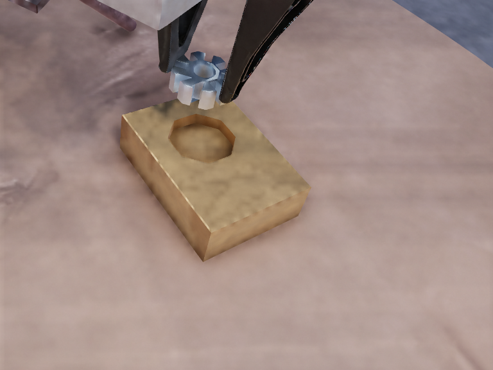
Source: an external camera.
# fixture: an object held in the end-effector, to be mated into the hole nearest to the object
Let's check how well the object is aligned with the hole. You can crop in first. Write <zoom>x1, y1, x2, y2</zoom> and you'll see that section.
<zoom>130, 50, 270, 190</zoom>
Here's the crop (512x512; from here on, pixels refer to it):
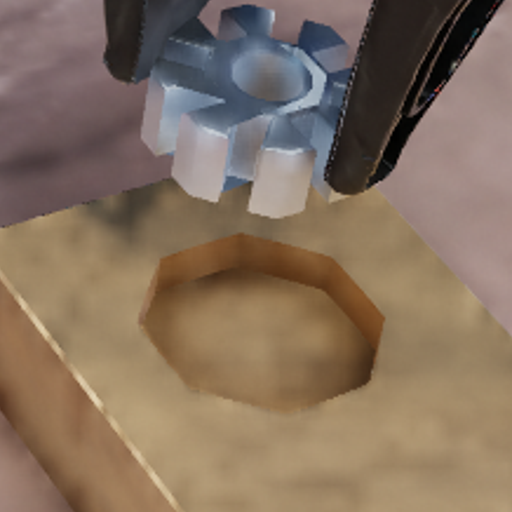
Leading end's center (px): [255, 142]
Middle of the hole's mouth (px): [263, 320]
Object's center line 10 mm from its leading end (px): [266, 86]
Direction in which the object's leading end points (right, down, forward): [-0.22, 0.64, 0.73]
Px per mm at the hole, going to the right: 6.8
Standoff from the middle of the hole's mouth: 0.0254 m
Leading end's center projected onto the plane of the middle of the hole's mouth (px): [230, 271]
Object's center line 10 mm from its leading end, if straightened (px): [265, 86]
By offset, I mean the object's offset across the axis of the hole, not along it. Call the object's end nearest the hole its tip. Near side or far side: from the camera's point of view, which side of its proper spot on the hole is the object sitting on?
Far side
